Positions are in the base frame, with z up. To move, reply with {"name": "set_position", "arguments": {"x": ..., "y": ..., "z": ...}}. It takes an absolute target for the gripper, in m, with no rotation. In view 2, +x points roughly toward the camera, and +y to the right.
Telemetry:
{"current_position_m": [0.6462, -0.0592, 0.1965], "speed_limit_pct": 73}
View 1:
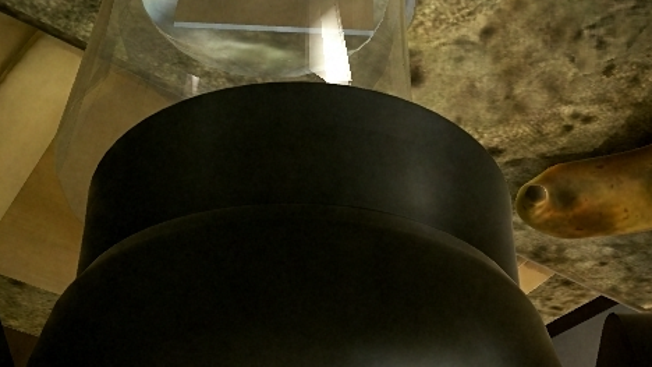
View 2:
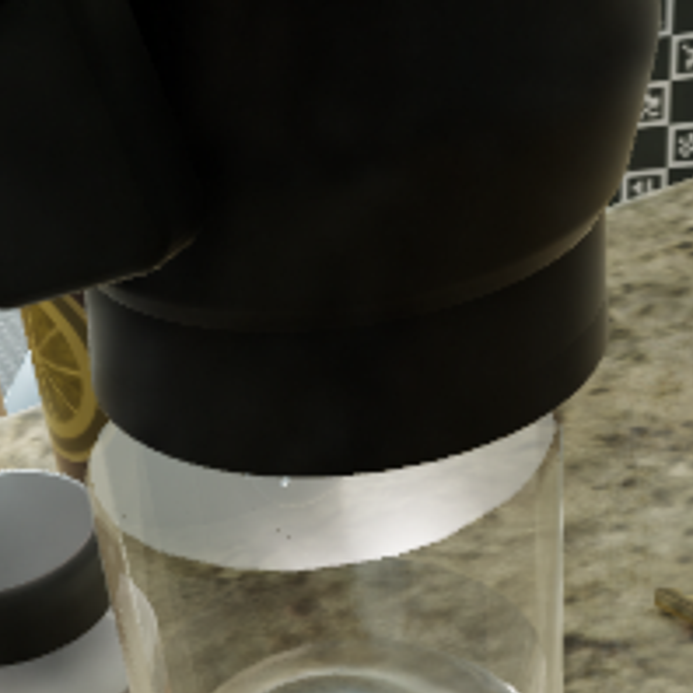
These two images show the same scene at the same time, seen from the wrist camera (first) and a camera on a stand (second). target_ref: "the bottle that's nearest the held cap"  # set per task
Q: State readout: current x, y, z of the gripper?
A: [0.6462, -0.0592, 0.1965]
